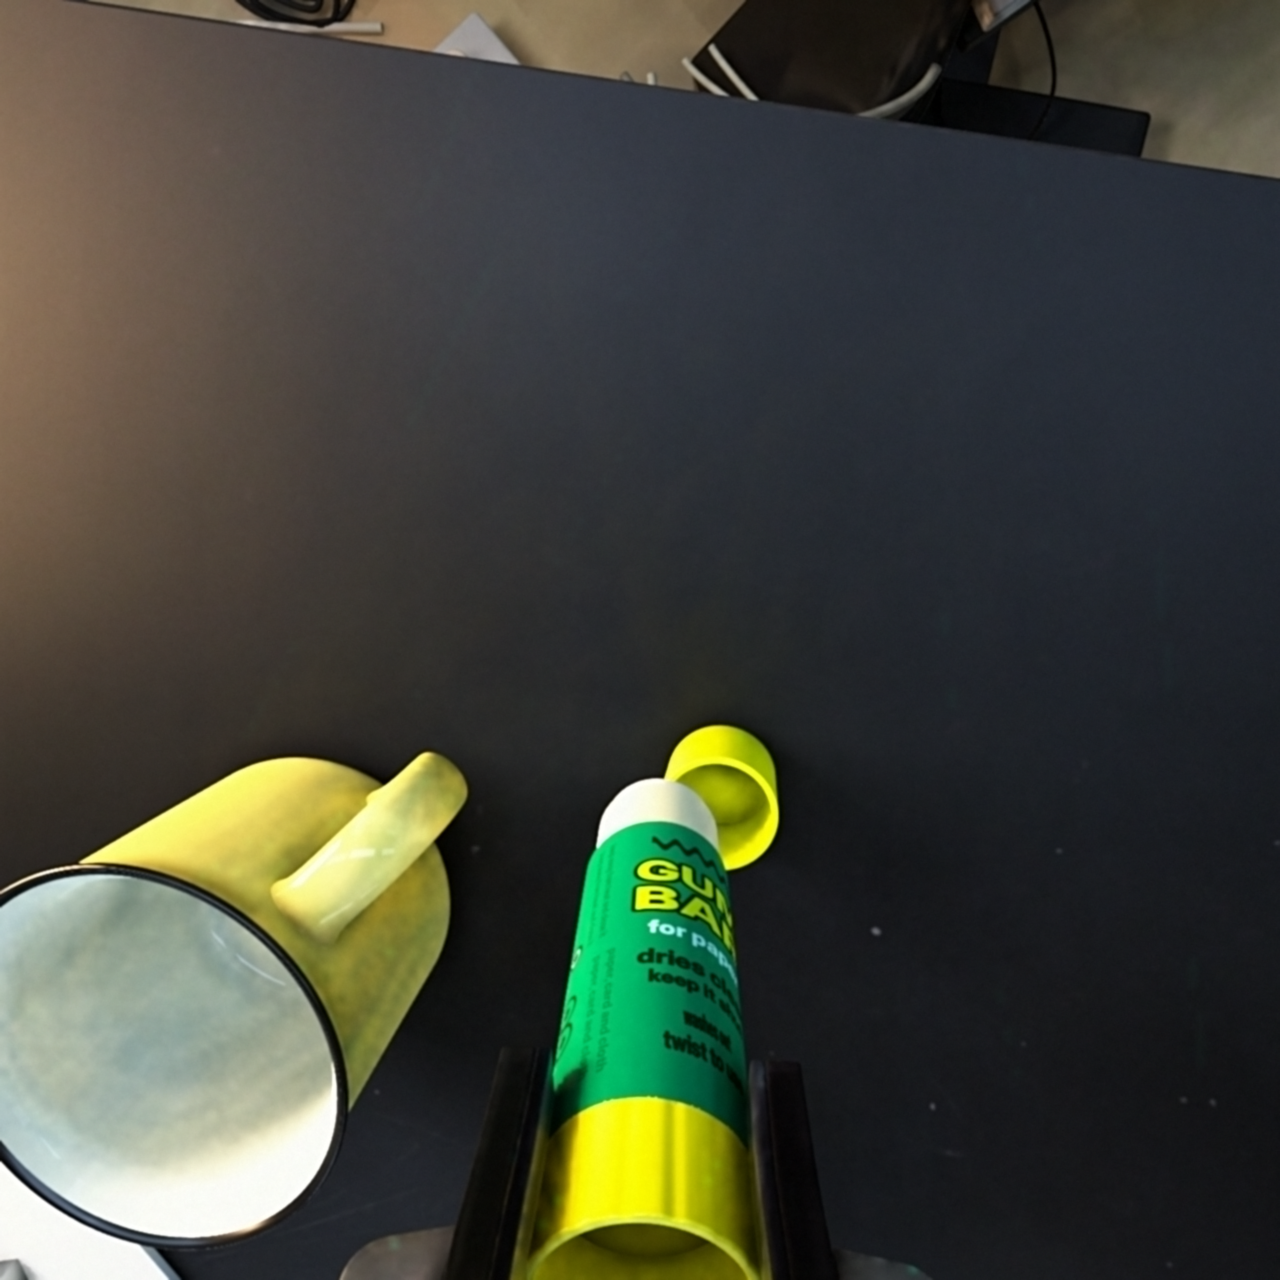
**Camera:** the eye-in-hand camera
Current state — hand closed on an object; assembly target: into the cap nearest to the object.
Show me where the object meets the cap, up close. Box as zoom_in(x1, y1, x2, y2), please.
zoom_in(390, 640, 920, 1170)
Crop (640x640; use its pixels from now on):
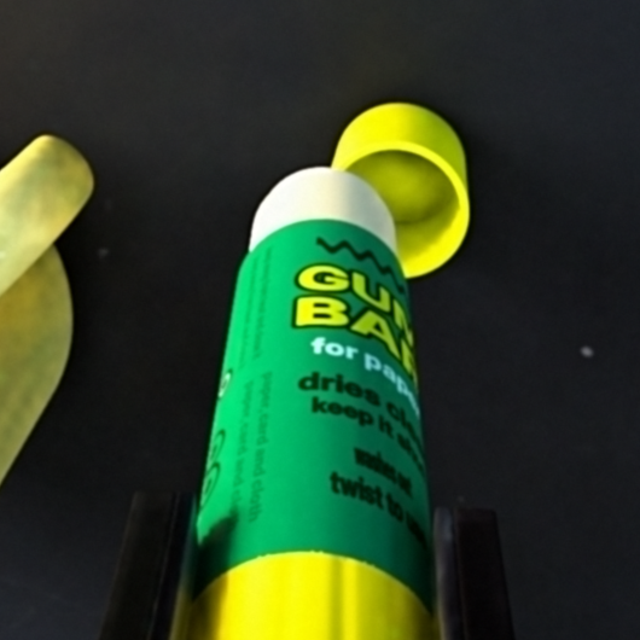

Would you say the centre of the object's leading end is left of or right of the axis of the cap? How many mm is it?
Left, 13.5 mm

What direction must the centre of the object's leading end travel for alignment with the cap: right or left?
Right

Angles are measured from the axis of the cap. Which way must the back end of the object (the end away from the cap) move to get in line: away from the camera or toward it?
Toward it

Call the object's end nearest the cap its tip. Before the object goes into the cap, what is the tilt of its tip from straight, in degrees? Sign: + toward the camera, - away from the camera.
+6°

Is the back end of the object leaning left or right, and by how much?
Right, 6°

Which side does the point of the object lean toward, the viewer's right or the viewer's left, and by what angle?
The viewer's left, 6°
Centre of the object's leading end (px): (324, 223)
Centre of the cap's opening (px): (394, 211)
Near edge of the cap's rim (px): (407, 149)
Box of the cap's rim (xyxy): [329, 148, 461, 271]
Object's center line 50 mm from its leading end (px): (318, 394)
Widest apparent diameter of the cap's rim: 132 px
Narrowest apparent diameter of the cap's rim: 120 px
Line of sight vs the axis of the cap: 23°
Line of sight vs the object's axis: 30°
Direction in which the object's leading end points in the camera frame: [0.04, -0.32, 0.95]
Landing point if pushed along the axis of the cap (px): (334, 187)
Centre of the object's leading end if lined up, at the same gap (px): (390, 248)
